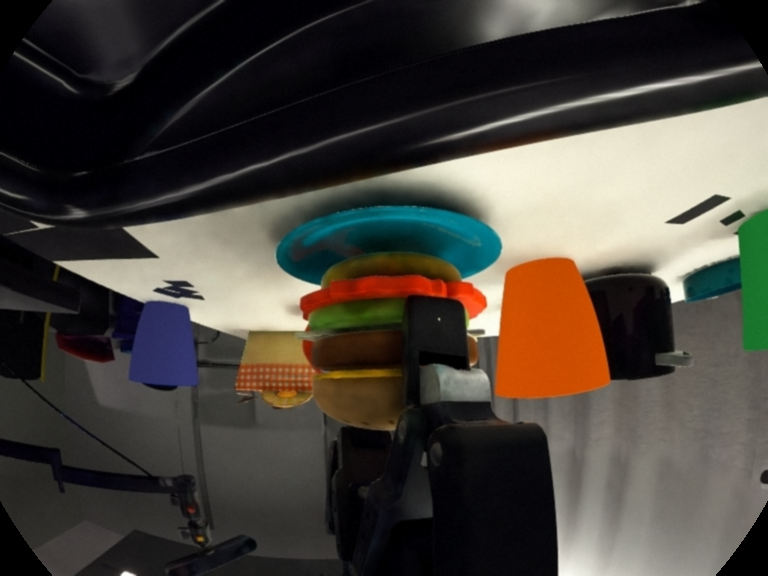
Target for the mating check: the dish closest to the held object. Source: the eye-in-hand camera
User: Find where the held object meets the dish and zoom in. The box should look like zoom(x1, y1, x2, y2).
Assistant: zoom(230, 90, 650, 510)
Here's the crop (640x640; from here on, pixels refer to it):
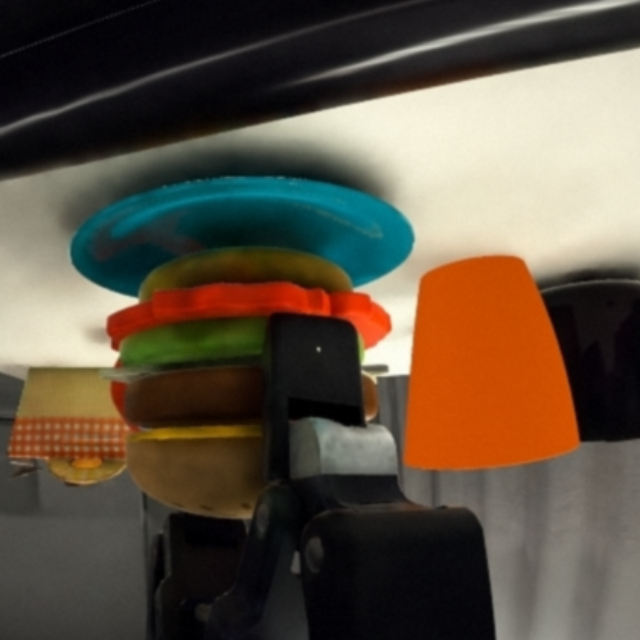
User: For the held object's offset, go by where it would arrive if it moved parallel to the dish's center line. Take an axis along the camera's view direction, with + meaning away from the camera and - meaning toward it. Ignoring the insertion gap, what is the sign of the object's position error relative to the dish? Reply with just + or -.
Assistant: +
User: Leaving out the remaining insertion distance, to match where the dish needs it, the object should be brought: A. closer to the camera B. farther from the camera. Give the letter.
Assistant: A
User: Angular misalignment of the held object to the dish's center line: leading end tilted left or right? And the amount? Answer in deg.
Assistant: 1° right
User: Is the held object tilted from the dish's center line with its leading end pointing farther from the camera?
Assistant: Yes
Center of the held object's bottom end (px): (246, 285)
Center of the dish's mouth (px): (243, 265)
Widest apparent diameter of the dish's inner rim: 310 px
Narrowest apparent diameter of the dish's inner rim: 110 px
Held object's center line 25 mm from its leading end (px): (248, 369)
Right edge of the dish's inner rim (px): (395, 260)
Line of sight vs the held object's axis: 69°
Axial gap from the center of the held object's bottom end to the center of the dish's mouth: 5 mm
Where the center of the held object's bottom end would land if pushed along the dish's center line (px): (245, 270)
